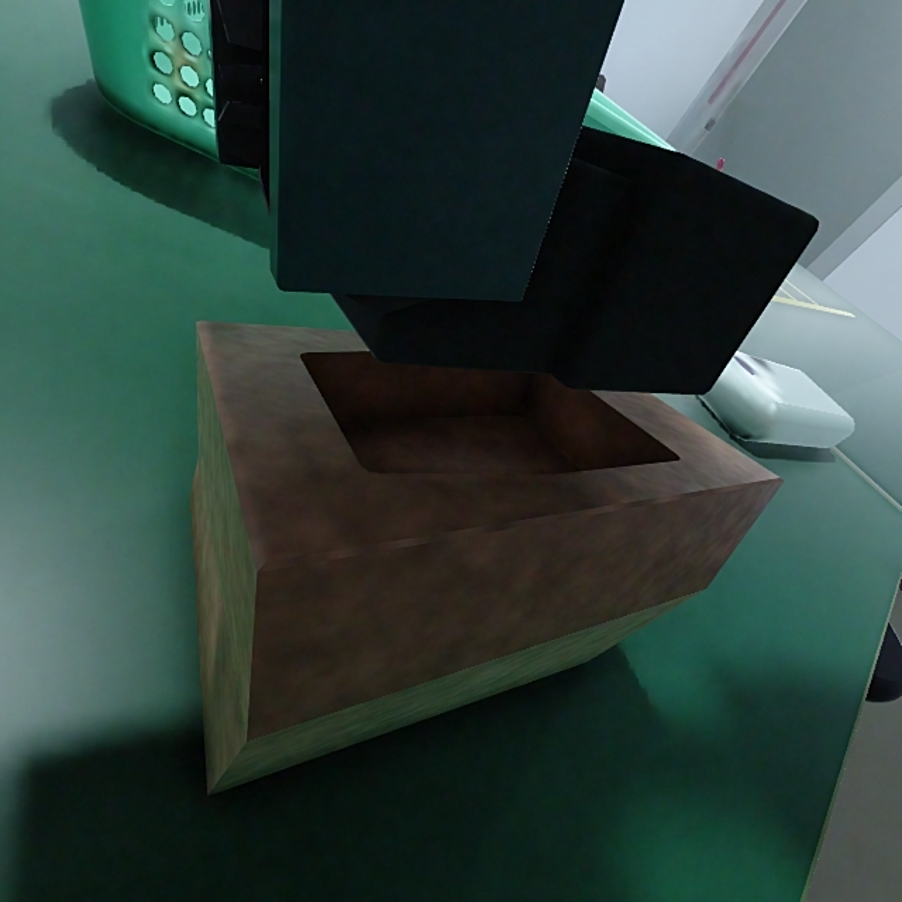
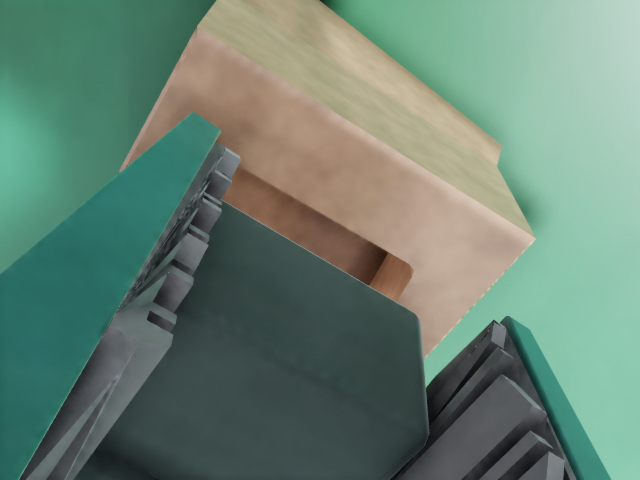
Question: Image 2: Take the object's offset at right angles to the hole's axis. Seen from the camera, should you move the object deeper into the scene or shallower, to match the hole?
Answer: Deeper
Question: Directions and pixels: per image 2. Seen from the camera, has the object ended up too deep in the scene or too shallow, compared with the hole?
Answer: Too shallow
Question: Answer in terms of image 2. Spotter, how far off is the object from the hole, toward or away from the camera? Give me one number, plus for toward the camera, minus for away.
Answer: +4 mm
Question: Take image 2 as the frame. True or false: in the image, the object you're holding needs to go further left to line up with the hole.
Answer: False
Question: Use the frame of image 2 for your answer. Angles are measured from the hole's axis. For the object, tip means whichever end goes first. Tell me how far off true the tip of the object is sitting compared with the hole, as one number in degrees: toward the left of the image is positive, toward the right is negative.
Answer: -4°
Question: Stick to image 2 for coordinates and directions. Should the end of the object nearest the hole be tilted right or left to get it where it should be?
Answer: left
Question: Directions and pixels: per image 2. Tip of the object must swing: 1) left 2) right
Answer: 1
